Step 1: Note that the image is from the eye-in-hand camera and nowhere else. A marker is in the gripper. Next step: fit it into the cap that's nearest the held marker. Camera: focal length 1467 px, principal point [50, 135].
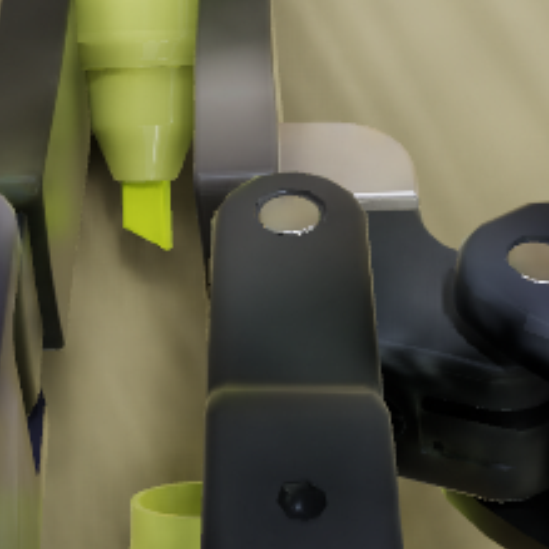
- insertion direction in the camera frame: [0.05, 1.00, 0.01]
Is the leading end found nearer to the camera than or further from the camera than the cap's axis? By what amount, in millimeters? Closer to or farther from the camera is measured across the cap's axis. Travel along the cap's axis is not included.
2 mm further
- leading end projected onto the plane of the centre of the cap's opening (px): [168, 494]
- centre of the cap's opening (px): [199, 499]
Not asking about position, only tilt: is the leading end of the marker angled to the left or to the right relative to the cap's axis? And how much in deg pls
1° left
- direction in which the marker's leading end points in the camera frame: [0.03, 1.00, 0.02]
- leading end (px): [156, 248]
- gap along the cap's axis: 27 mm
